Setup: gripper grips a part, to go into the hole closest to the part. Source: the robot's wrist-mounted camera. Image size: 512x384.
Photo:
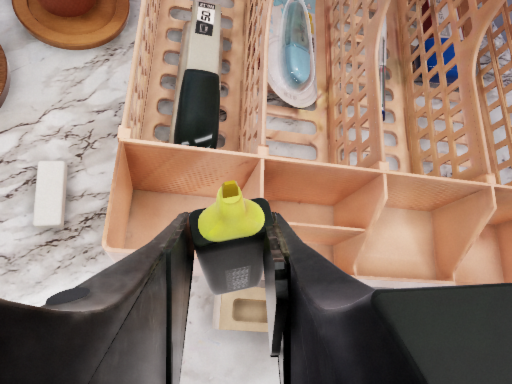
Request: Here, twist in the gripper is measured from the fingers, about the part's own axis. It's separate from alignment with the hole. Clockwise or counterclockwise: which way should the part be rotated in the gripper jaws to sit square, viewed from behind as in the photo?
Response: Clockwise

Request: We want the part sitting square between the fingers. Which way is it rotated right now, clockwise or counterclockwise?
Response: Right now it's rotated counterclockwise, by 12°.

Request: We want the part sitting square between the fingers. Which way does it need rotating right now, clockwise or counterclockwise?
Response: It needs rotating clockwise, by 12°.

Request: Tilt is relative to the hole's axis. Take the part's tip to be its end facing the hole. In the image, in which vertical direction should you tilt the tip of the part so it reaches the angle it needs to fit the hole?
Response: Up

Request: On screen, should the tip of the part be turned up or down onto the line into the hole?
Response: up

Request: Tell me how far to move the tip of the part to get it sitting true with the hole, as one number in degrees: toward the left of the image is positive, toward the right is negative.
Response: 11°

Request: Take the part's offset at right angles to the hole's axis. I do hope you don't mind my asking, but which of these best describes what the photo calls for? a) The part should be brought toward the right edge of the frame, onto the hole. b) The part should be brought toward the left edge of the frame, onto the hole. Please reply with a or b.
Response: a

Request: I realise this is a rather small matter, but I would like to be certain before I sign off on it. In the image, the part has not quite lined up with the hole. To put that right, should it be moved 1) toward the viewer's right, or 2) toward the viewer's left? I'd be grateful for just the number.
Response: 1

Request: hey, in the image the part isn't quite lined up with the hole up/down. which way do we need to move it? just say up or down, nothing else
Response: down

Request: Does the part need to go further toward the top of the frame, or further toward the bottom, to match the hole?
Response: Further toward the bottom

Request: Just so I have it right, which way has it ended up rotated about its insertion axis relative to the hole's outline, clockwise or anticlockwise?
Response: Anticlockwise

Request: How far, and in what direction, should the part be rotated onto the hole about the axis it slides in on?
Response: 15 degrees clockwise

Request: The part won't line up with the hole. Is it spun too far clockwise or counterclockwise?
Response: It's spun 15° too far counterclockwise.
